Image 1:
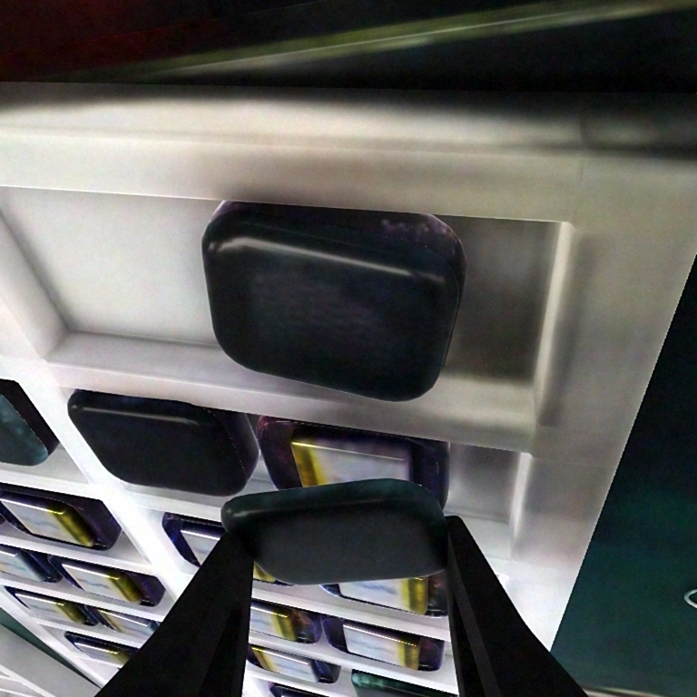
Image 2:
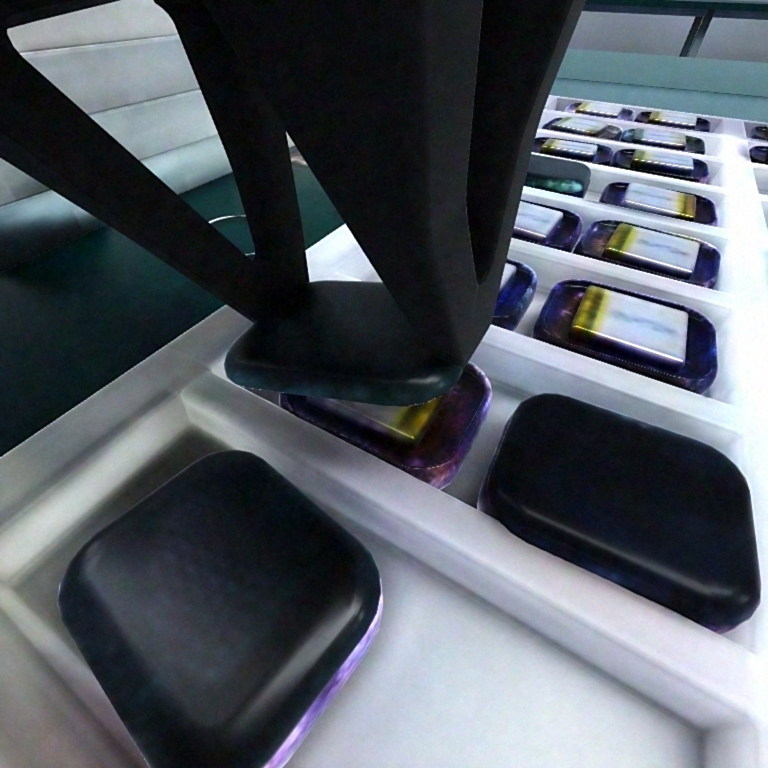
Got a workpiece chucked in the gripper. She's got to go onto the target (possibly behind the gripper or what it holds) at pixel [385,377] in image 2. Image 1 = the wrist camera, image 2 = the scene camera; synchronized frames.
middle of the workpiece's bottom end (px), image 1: (340, 532)
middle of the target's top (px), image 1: (352, 483)
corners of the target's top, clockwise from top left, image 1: (286, 442), (408, 458), (412, 521), (304, 503)
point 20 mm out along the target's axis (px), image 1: (330, 558)
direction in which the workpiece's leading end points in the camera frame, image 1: [0.06, -0.71, 0.70]
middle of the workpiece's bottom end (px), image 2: (355, 335)
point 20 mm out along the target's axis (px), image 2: (386, 309)
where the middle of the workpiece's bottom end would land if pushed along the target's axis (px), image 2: (357, 394)
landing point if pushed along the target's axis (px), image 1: (359, 465)
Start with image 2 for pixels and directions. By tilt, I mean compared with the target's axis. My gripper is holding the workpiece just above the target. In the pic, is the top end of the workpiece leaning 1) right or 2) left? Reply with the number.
2
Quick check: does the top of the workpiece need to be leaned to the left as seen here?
No.
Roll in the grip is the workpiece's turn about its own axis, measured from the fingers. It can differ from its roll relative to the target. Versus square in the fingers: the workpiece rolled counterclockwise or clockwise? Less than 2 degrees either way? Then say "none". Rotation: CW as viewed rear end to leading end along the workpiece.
counterclockwise
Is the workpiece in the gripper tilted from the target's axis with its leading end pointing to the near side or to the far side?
near side
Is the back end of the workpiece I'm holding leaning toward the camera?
No.
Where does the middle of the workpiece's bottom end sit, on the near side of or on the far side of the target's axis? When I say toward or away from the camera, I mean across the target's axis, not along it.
near side
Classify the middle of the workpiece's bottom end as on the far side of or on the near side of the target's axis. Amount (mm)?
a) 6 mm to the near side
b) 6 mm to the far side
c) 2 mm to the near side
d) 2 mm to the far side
a
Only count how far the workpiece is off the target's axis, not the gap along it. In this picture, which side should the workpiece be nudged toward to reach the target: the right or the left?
It should be nudged toward the right.
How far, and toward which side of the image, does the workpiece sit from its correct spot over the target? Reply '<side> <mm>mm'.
left 7mm
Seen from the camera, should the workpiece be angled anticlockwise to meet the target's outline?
No
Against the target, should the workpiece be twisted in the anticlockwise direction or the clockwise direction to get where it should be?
clockwise
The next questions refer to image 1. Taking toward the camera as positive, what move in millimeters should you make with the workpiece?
-9 mm
